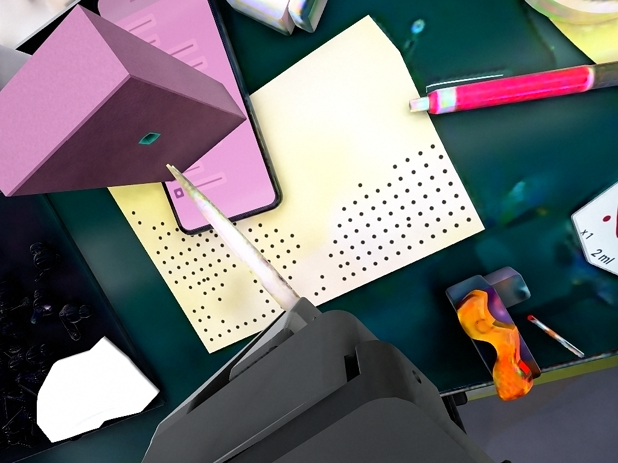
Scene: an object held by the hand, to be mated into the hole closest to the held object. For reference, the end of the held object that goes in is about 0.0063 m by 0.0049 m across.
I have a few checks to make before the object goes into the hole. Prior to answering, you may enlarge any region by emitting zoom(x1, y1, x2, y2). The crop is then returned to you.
zoom(100, 90, 230, 220)
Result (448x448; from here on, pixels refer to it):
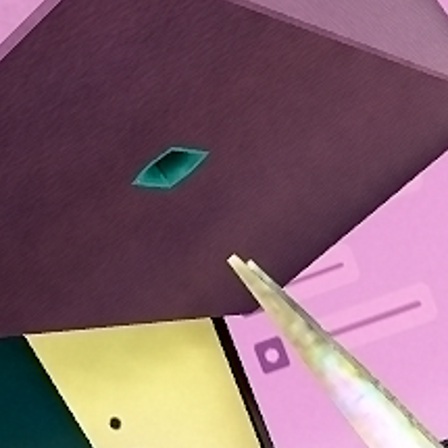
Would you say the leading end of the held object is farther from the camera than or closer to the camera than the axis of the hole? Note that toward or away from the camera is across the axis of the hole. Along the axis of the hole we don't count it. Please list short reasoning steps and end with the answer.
Leading end at (239,259), hole at (170,167)
Gap along the axis ≈ 12.4 mm
Pushed straight in, it lands at (182,183)
Its miss has a component of 19.7 px farther from the camera
Scale that way ≈ 3.11 px/mm
Offset = 19.7 / 3.11 = 6.3 mm
Final answer: farther
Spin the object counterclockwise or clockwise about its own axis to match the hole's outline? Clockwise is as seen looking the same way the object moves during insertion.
counterclockwise
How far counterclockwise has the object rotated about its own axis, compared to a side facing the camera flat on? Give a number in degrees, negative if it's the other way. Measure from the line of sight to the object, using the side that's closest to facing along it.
12
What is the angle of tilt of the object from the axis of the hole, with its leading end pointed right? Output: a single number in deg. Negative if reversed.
-5
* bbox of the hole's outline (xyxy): [137, 150, 203, 184]
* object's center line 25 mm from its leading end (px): (363,400)
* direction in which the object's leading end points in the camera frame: [-0.65, -0.76, -0.06]
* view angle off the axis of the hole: 68°
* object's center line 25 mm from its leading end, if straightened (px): (351,410)
